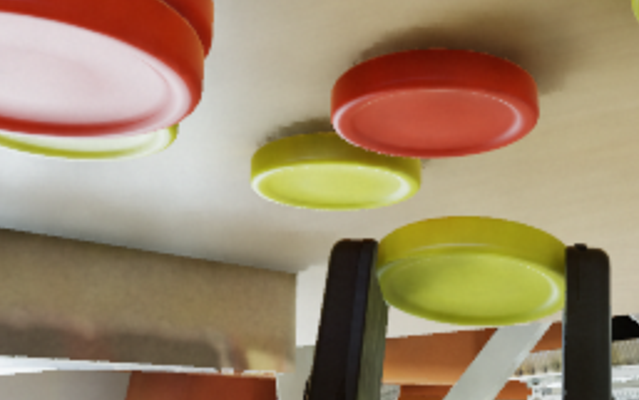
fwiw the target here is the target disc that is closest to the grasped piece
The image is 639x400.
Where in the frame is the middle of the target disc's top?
[436, 126]
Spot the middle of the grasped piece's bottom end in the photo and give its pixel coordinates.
[474, 259]
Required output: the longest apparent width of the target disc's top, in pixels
208
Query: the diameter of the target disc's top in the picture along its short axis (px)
77
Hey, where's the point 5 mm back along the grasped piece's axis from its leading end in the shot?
[473, 289]
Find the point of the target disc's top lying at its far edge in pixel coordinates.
[439, 160]
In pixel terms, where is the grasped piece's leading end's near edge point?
[477, 213]
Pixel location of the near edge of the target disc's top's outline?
[432, 83]
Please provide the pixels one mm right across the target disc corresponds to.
6.5
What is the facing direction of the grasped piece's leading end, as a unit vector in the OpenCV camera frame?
[0.04, -0.88, 0.47]
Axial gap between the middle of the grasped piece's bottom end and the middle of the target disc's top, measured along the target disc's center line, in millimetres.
19.0 mm
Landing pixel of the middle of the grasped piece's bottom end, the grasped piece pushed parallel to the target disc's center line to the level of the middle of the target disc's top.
[470, 146]
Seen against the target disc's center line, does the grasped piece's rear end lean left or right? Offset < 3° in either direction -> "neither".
Left
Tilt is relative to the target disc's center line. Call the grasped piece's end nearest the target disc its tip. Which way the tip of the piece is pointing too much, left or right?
It points too much to the right.
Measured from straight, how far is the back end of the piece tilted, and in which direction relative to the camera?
12°, toward the camera
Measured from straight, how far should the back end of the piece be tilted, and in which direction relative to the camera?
12°, away from the camera
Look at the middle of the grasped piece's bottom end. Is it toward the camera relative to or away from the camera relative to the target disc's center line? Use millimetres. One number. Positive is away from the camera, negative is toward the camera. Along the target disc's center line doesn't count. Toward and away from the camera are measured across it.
9.2
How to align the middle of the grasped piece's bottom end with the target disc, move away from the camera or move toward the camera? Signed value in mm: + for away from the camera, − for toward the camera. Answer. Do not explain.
-9.2
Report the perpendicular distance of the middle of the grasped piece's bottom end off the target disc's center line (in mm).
10.6
